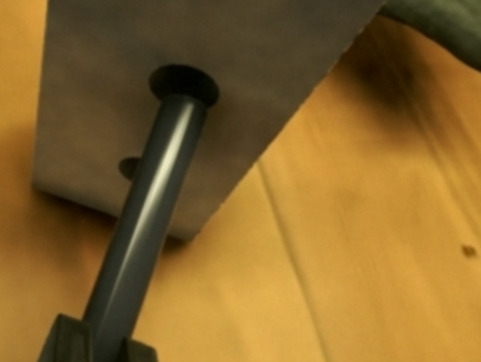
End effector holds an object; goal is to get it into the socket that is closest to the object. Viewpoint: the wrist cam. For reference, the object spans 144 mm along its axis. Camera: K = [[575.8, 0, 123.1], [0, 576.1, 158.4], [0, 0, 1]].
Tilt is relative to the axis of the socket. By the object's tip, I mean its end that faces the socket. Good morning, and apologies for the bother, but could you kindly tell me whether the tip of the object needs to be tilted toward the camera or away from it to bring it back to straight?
Away

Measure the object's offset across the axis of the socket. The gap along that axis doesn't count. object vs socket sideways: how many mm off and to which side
2 mm, right

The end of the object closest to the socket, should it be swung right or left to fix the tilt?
It should be swung left.
